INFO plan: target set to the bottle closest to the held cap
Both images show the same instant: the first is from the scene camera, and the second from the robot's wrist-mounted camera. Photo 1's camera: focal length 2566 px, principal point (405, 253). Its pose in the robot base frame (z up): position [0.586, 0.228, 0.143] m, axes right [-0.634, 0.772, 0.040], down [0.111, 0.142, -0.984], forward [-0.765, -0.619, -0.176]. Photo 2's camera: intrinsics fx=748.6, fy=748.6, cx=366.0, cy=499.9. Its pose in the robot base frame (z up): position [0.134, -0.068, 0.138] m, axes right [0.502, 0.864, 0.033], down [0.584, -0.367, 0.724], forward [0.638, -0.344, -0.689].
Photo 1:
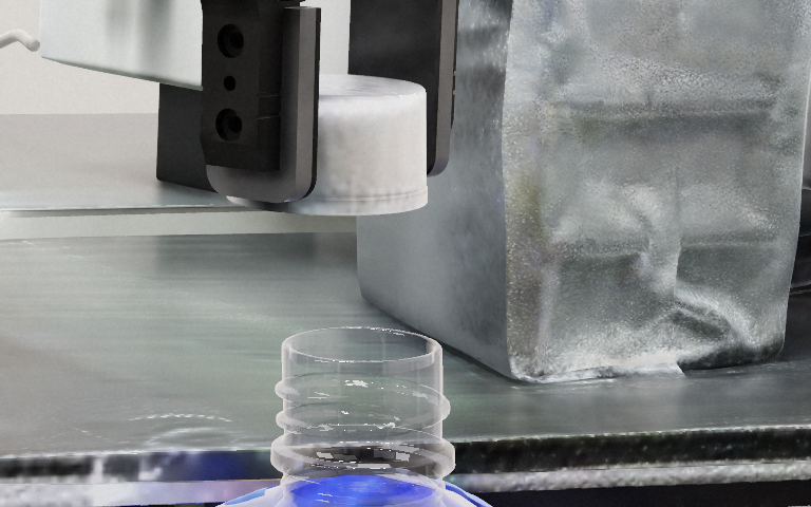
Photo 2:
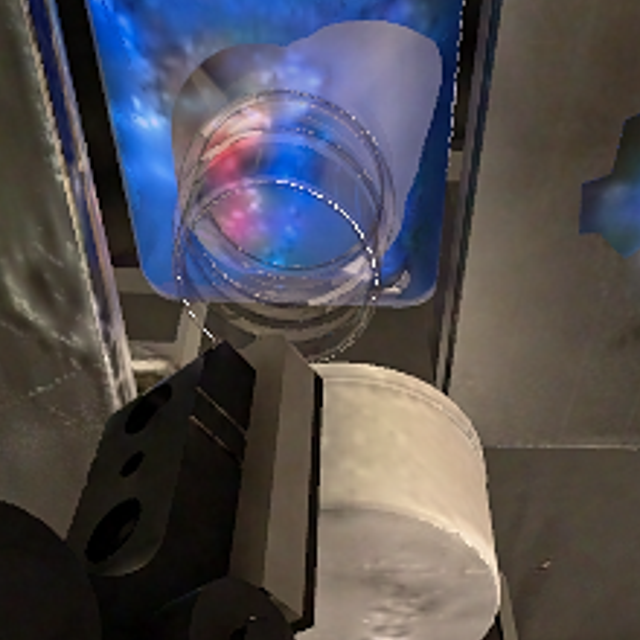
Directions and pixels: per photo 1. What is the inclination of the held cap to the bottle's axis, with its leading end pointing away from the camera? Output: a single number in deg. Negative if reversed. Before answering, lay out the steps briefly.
If it were straight, the held cap would be seen about 81° from end-on
It's seen about 81° from end-on
Its back end leans 81 - 81 = 0°
Answer: 0

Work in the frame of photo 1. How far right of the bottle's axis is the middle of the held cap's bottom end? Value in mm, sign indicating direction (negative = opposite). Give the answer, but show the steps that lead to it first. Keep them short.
Leading end at (326, 199), bottle at (362, 343)
Gap along the axis ≈ 32.2 mm
Pushed straight on, it lands at (321, 354)
Its miss has a component of 40.8 px left
Scale that way ≈ 4.84 px/mm
Offset = 40.8 / 4.84 = 8.4 mm
Answer: -8.4

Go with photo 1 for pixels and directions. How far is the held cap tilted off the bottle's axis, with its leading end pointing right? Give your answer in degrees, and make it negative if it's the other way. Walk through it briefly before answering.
Leading end at (326, 199)
20 mm back along its center line: (329, 101)
If it were straight, that would be at (330, 101)
The difference has a component of 0.9 px left
At about 4.99 px/mm, that's 0.9 / 4.99 = 0.2 mm
Its back end leans asin(0.2 / 20) = 1° that way, so its leading end points right
Answer: 1

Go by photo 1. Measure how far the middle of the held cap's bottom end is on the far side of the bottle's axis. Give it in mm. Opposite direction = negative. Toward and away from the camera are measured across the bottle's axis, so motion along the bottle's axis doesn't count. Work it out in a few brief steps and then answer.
Photo 1: leading end at (326, 199), bottle at (362, 343)
Photo 2: leading end at (339, 478), bottle at (278, 283)
Let g be the gap along the axis, d the offset away from photo 1's camera, and s the offset to the right in photo 1
s ≈ -8.4 mm
In photo 1 it looks 28.7 mm out along the axis: 0.98 g + 0.21 d = 28.7
In photo 2 it looks 11.0 mm across the axis (right is positive): -0.98 d + 0.17 s = 11.0
Solving: g = 32.0 mm, d = -12.7 mm
Answer: -12.7
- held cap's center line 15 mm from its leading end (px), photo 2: (340, 561)
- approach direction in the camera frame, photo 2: [-0.03, -0.72, 0.69]
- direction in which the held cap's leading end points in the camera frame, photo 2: [-0.03, -0.73, 0.68]
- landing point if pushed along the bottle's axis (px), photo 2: (338, 346)

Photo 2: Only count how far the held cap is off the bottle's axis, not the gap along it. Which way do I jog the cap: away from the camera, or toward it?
toward

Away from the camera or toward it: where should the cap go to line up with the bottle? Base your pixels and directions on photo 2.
Toward it
